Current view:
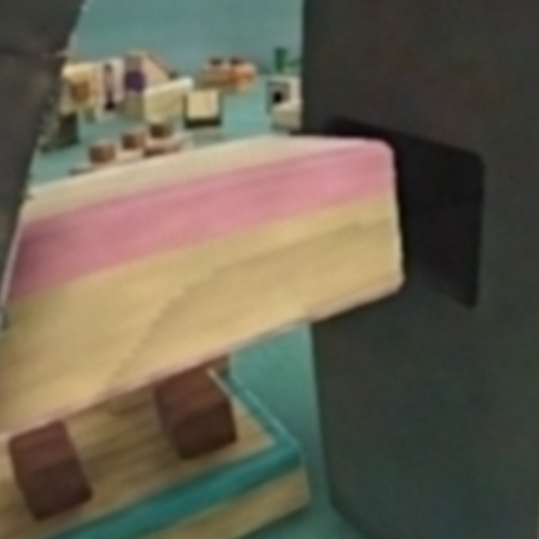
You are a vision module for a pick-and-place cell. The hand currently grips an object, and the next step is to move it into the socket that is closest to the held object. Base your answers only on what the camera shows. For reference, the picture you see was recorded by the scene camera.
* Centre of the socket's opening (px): (390, 200)
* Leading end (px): (325, 201)
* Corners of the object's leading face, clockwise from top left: (265, 134), (395, 141), (409, 289), (279, 243)
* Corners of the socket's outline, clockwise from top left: (324, 112), (486, 155), (477, 313), (325, 232)
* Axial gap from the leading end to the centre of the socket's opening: 8.3 mm
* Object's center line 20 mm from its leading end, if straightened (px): (170, 236)
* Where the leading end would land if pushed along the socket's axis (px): (381, 190)
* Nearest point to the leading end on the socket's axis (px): (334, 212)

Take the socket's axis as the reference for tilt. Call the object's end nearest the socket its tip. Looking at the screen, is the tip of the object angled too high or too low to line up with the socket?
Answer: Too high

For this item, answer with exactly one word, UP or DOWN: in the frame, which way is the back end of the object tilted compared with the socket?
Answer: DOWN

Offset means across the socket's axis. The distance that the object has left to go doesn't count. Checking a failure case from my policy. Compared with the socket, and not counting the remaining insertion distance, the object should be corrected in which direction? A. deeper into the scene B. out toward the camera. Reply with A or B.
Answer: B

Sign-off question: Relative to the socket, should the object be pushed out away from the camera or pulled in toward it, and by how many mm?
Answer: In toward the camera, 1.6 mm

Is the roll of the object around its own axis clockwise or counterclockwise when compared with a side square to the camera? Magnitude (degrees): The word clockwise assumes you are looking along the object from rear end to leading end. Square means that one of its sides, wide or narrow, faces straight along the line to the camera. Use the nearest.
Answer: 13° clockwise

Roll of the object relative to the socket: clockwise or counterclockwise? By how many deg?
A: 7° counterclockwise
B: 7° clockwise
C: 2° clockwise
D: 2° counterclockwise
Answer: A

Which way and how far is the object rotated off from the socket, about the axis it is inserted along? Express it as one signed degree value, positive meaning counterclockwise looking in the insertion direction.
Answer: +7°

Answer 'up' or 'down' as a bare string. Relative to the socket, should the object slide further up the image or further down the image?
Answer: down

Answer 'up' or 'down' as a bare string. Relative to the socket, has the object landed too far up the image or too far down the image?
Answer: up
